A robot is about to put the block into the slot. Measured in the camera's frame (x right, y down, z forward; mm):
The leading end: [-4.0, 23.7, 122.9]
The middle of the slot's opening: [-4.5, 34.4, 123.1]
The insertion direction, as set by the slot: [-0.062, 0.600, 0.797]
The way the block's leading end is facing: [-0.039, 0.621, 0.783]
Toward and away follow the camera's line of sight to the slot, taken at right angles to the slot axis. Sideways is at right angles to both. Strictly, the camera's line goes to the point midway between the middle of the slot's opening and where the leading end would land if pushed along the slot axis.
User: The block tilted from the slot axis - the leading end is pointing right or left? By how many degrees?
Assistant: 1.4° right

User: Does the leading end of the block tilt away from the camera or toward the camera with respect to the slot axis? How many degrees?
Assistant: 1.4° toward

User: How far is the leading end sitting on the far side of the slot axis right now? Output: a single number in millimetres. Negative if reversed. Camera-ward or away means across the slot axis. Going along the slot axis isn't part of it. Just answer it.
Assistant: 8
